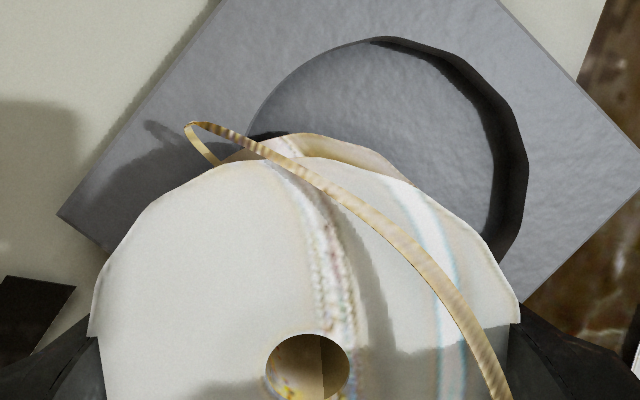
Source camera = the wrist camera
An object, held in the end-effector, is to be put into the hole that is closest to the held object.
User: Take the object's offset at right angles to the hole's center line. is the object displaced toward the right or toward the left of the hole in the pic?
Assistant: toward the left
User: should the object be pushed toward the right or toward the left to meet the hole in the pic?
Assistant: toward the right
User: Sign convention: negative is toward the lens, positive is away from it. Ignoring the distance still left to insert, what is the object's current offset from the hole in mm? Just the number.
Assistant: 14.1
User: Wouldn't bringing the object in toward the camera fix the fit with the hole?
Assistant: Yes
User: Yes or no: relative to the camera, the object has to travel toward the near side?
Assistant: Yes
